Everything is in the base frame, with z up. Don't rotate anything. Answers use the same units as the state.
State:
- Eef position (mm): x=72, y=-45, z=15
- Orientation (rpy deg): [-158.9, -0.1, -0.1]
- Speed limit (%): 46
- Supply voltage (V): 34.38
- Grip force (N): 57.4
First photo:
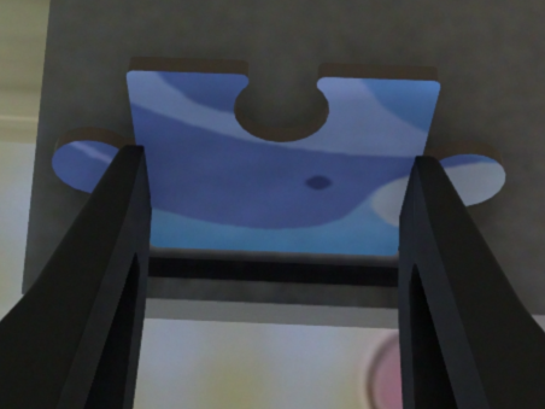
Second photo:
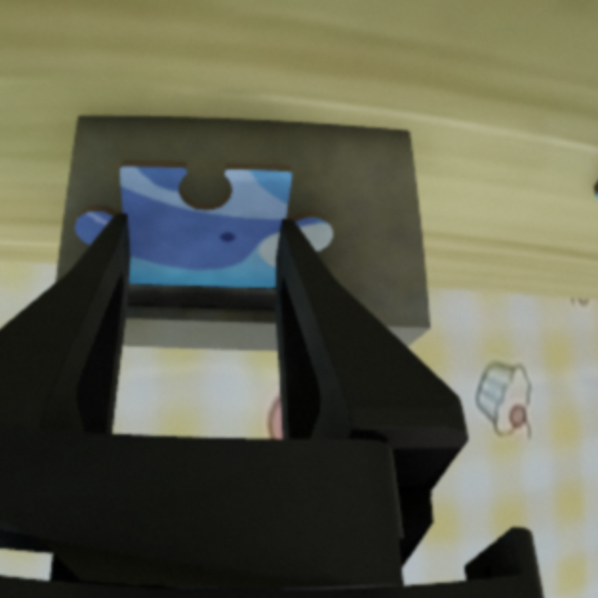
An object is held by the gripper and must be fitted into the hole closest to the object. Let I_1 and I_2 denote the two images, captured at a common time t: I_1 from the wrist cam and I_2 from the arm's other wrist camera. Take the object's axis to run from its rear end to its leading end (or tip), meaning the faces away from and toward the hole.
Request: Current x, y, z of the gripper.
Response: x=72, y=-45, z=15
